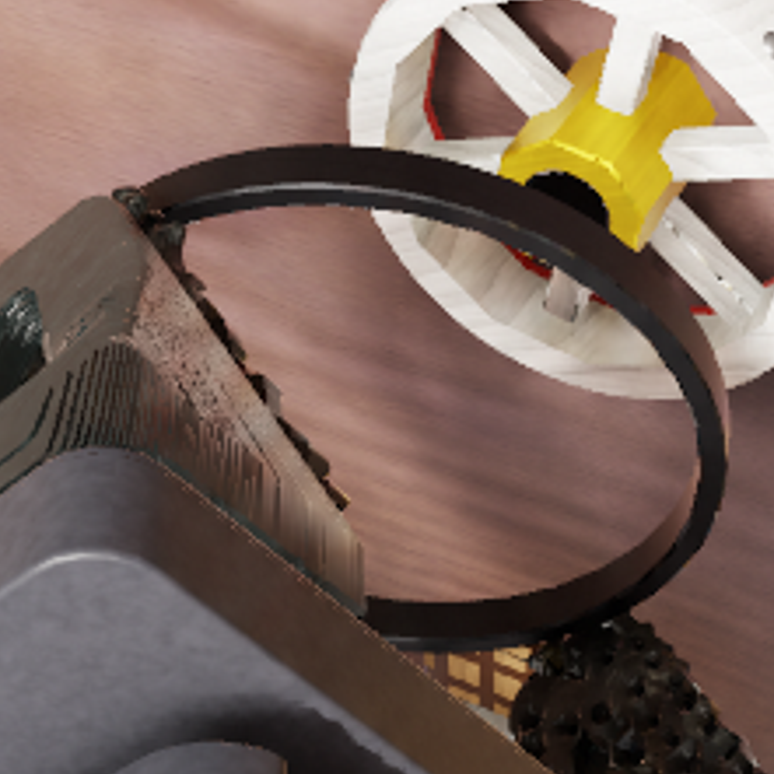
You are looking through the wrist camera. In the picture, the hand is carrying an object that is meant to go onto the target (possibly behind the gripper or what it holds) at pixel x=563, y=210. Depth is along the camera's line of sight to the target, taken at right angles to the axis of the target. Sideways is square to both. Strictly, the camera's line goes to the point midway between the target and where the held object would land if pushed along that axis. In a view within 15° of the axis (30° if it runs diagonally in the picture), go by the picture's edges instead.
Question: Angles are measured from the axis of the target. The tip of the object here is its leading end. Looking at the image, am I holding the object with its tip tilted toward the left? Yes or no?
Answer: Yes
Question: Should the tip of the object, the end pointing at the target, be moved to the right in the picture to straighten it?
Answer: Yes
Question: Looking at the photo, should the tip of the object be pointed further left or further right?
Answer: It should be pointed further right.
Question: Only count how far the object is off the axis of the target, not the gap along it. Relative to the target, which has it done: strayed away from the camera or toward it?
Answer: toward
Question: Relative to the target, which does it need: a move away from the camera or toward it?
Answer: away
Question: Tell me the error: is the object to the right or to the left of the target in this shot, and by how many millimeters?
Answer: To the left, 3 millimeters
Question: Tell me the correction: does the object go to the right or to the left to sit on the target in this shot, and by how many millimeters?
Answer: To the right, 3 millimeters
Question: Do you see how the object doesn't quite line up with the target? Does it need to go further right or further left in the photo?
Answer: It needs to go further right.
